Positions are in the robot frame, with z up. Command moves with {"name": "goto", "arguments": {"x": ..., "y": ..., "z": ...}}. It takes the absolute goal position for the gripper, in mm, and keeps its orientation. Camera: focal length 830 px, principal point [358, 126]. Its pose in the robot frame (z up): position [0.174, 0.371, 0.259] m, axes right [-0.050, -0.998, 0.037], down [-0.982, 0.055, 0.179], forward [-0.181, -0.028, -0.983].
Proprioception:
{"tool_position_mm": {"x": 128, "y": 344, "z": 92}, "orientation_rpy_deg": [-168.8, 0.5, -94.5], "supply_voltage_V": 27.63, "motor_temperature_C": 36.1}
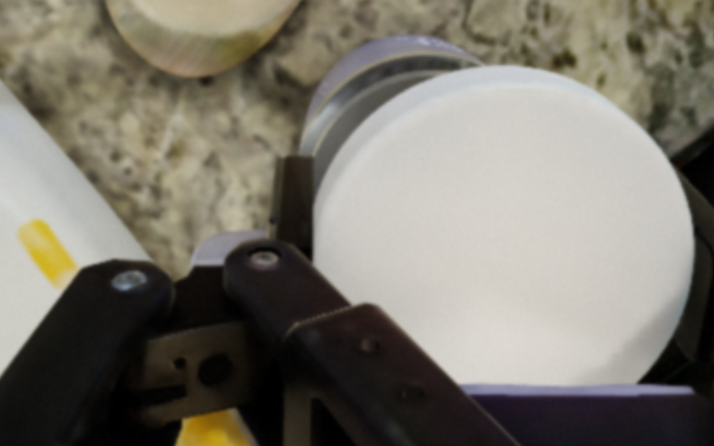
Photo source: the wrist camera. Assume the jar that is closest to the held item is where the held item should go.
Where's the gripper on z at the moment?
92
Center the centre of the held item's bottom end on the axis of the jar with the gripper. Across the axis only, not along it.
{"name": "goto", "arguments": {"x": 125, "y": 349, "z": 92}}
